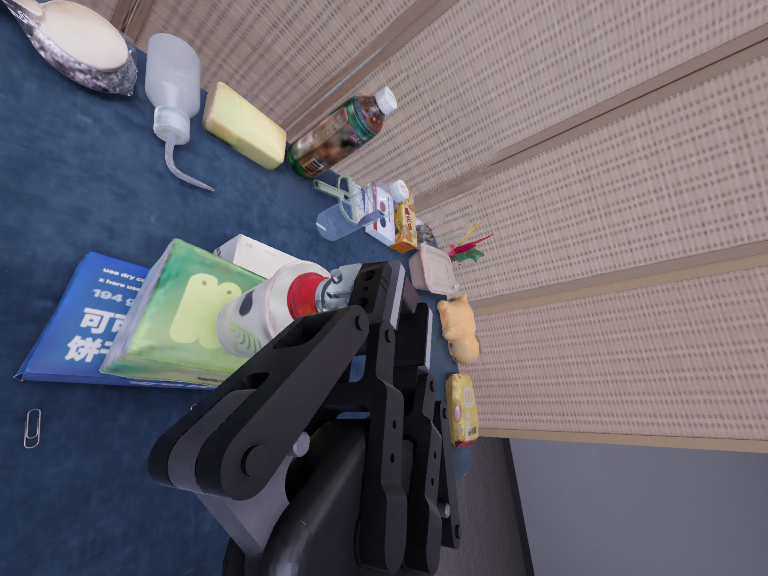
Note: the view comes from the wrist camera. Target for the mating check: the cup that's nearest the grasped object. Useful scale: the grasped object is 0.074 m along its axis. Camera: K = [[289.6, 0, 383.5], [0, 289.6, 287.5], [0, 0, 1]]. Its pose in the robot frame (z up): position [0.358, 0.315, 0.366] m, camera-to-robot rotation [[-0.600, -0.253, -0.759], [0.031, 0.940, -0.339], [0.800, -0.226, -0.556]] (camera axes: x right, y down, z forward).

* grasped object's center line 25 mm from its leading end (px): [336, 298]
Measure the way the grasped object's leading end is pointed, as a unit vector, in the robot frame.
[0.05, -0.15, -0.99]
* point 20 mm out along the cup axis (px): [332, 305]
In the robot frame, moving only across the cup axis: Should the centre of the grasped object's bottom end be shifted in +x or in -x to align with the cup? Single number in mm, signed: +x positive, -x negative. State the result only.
-12
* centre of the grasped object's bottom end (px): [308, 300]
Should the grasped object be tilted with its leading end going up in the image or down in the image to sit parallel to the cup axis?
down
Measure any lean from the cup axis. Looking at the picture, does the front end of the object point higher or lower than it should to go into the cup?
higher
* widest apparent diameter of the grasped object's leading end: 55 px
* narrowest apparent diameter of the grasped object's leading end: 43 px
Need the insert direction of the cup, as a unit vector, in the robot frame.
[0.00, 0.00, -1.00]
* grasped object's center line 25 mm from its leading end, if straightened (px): [335, 292]
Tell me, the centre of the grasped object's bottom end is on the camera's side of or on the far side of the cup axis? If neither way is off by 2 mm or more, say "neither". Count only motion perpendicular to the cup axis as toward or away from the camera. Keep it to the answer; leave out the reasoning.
camera's side
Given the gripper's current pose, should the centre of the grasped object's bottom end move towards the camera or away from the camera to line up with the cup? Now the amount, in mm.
10 mm away
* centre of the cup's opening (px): [312, 310]
